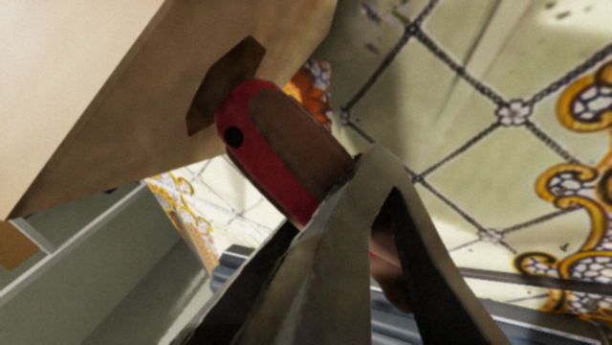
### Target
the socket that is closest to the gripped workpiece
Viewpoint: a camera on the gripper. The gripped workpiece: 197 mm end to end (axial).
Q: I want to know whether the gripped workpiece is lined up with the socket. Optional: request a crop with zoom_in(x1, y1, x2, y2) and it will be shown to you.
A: zoom_in(200, 0, 540, 340)
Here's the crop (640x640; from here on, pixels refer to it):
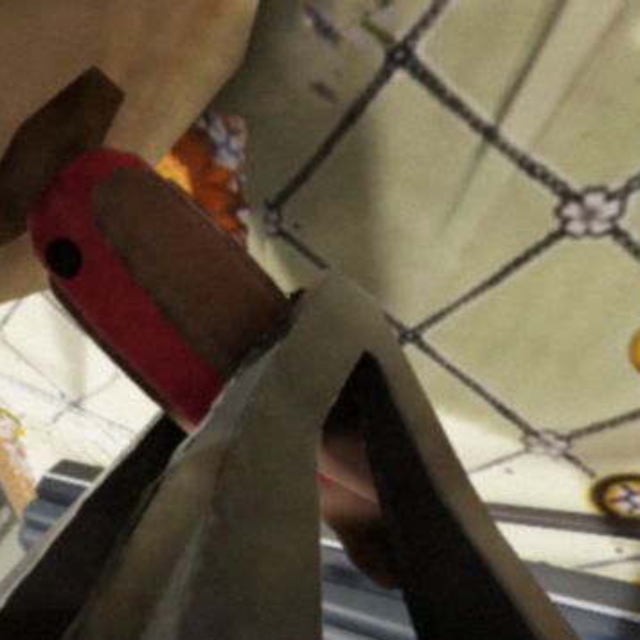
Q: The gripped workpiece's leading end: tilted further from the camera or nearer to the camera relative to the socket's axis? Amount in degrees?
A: Further, 2°
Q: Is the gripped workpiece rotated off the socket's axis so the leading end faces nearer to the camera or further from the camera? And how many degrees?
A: Further, 2°
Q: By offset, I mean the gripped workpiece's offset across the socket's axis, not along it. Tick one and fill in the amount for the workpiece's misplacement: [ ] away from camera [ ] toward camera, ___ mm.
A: Away from camera, 5.1 mm
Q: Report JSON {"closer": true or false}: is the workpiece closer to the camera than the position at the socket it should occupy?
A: {"closer": false}
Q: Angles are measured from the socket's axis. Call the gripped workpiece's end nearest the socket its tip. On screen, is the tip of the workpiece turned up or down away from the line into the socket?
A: up
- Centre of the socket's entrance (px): [49, 166]
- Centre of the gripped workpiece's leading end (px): [65, 182]
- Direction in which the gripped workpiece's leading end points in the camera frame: [-0.69, -0.72, -0.08]
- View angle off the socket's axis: 73°
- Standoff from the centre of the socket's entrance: 2.0 mm
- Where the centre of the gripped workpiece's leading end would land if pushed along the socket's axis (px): [55, 174]
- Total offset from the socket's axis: 5.1 mm
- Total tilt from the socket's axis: 6°
